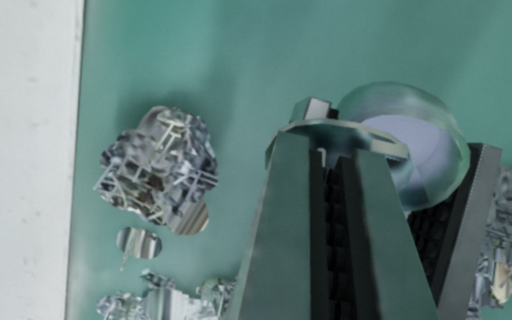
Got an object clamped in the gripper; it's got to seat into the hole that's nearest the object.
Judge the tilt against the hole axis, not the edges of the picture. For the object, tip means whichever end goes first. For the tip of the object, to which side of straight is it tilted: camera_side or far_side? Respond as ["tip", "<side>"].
["tip", "camera_side"]
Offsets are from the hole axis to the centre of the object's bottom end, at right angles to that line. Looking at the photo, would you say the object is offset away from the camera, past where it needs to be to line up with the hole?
No
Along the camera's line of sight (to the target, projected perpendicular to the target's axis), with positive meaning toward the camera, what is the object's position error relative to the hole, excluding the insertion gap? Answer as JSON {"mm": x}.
{"mm": 12.6}
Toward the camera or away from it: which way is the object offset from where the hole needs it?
Toward
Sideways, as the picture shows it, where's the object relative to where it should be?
Too far left
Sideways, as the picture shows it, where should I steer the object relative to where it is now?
Further right
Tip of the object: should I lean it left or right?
Left.
